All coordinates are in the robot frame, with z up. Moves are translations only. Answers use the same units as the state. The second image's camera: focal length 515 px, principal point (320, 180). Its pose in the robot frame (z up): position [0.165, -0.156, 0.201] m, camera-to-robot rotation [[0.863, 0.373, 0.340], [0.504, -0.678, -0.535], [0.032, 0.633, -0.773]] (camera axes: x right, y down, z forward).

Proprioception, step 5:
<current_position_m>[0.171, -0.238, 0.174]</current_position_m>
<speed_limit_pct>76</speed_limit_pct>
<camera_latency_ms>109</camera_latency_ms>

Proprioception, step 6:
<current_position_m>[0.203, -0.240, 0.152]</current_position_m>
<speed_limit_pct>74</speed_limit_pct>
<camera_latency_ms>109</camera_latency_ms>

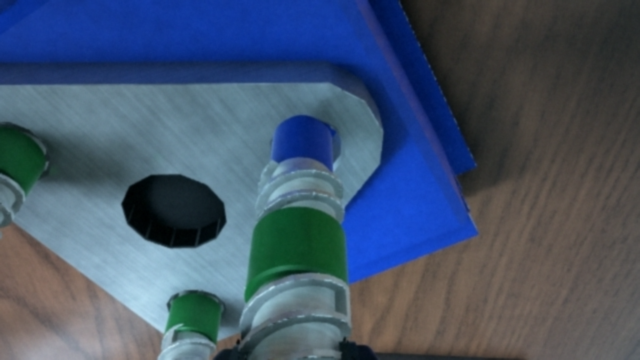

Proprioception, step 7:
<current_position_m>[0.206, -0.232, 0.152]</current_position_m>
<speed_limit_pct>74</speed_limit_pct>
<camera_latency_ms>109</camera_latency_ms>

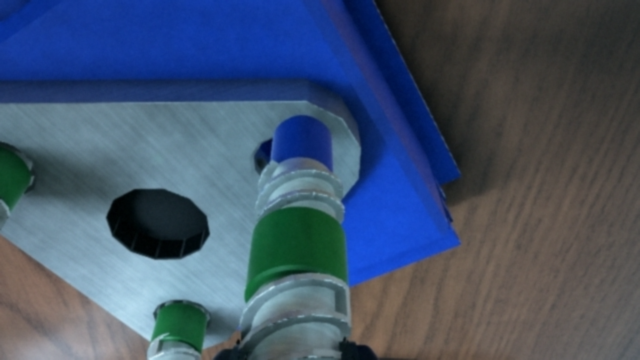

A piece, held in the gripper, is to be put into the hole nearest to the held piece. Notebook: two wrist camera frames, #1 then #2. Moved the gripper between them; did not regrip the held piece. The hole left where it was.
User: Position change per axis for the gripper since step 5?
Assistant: [0.035, 0.006, -0.022]
